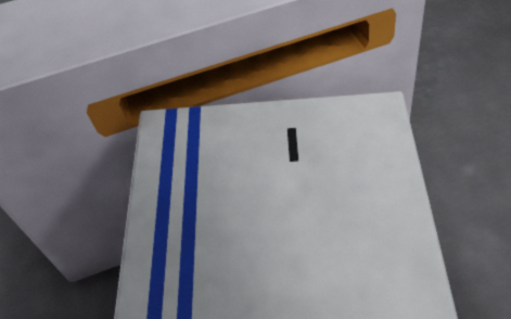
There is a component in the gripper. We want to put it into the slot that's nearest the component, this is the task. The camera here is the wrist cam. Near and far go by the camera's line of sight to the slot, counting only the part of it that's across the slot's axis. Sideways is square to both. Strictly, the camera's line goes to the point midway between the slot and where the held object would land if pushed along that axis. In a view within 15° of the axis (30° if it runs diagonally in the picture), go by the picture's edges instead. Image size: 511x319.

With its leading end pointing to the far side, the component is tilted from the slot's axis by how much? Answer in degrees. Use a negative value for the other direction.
-4
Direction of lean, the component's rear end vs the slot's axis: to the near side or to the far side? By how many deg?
Far side, 4°
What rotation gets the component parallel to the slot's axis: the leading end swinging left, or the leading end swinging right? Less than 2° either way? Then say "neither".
Left
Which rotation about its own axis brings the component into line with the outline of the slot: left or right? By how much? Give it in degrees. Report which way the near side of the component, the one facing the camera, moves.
Left, 1°
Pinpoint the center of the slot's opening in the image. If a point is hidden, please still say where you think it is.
(250, 71)
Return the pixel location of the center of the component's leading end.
(270, 104)
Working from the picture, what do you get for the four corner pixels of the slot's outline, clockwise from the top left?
(116, 99), (369, 18), (368, 47), (129, 125)
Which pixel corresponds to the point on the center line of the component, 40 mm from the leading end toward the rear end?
(280, 288)
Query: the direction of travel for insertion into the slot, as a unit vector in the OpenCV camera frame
[-0.34, -0.68, 0.65]
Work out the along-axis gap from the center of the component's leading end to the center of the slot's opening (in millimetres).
12 mm
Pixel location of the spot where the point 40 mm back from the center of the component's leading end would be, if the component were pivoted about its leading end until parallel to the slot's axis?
(352, 258)
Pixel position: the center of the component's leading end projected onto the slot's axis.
(268, 105)
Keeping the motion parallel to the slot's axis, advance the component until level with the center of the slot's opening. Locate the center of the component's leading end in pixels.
(252, 71)
